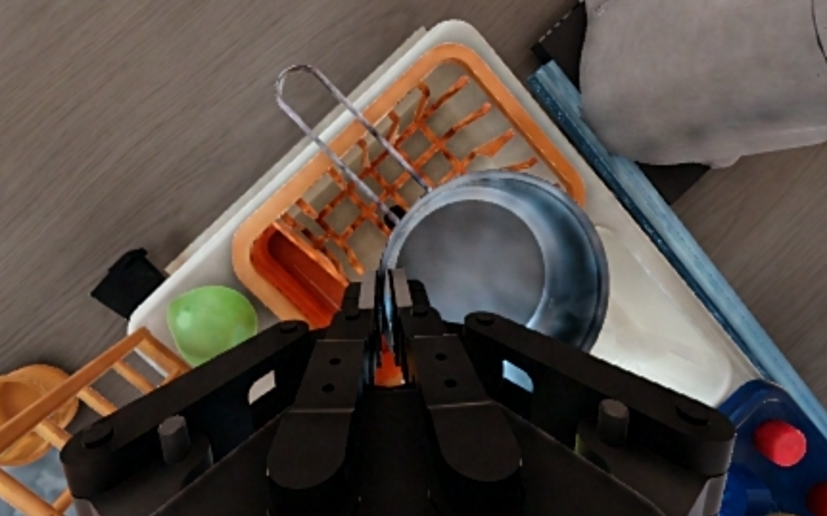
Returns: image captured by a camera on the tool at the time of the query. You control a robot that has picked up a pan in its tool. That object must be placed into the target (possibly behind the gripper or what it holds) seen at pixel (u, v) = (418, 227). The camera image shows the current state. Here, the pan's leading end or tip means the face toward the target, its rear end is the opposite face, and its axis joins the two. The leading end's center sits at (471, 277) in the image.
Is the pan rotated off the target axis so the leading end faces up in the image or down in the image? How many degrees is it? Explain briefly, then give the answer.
Leading end at (471, 277)
20 mm back along its center line: (487, 286)
If it were straight, that would be at (486, 288)
The difference has a component of 2.0 px up in the image
At about 2.27 px/mm, that's 2.0 / 2.27 = 0.9 mm
Its rear end leans asin(0.9 / 20) = 3° that way, so its leading end points down in the image
Answer: down, 3°
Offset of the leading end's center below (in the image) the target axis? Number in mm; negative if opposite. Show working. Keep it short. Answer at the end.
Leading end at (471, 277), target at (418, 227)
Gap along the axis ≈ 9.3 mm
Pushed straight in, it lands at (464, 272)
Its miss has a component of 46.2 px down in the image
Scale that way ≈ 1.97 px/mm
Offset = 46.2 / 1.97 = 23.5 mm
Answer: 23.5
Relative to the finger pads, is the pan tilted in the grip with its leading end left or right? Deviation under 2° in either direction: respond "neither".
left
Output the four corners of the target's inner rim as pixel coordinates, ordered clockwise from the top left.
(237, 254), (454, 46), (587, 202), (385, 396)
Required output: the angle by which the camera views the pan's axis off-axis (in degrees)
23°
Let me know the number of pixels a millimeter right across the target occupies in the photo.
2.0
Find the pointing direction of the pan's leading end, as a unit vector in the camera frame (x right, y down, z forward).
[-0.10, -0.05, 0.99]
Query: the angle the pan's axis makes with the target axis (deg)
3°
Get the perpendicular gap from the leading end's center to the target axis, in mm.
33.5 mm
